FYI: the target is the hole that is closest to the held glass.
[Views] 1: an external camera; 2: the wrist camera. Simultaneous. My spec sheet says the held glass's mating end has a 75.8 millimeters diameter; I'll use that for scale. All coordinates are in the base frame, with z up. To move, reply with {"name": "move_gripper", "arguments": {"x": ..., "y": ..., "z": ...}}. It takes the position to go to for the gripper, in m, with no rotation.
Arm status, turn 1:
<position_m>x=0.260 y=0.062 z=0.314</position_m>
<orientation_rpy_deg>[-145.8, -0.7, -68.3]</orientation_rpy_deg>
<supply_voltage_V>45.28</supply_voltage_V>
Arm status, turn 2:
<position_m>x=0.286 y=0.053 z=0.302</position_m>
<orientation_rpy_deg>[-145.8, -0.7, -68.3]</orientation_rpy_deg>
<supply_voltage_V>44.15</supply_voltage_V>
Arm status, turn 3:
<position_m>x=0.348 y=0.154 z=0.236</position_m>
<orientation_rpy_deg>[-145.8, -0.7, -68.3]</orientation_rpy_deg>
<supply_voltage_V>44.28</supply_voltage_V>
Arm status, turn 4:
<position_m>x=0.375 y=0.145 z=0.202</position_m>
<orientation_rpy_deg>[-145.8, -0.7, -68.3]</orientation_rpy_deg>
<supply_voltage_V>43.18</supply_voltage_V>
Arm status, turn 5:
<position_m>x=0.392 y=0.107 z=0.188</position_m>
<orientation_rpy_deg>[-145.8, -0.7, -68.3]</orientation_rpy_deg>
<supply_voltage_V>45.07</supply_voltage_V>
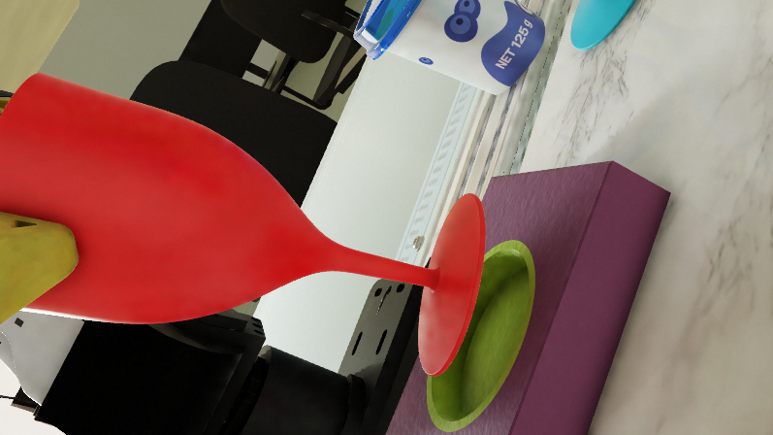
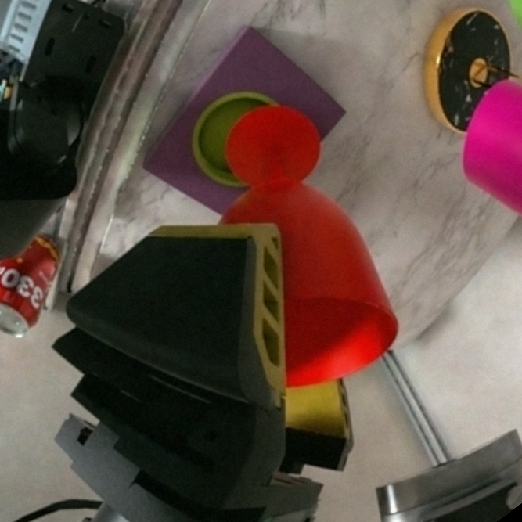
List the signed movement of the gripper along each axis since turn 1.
x=0.132 y=0.045 z=-0.126
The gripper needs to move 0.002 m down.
{"name": "move_gripper", "arguments": {"x": 0.392, "y": 0.107, "z": 0.186}}
